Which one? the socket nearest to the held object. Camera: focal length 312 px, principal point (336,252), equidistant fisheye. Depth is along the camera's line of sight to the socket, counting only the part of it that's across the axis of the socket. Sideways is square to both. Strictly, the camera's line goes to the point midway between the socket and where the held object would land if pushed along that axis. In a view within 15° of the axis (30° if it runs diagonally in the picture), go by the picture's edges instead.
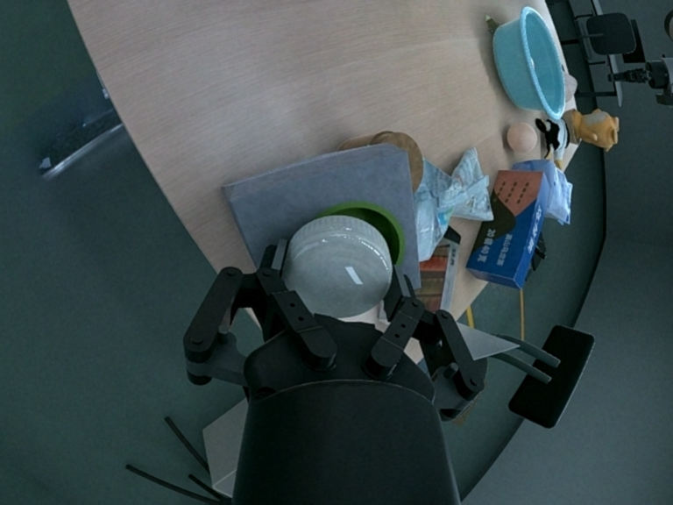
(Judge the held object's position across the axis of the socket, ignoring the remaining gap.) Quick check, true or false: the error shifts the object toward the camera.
True

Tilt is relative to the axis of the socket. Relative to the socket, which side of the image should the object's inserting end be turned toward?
Left

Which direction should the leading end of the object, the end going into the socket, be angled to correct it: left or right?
left

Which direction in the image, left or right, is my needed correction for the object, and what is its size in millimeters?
Right, 10.2 mm

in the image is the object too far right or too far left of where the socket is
too far left

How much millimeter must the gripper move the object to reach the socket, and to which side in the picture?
10.2 mm to the right
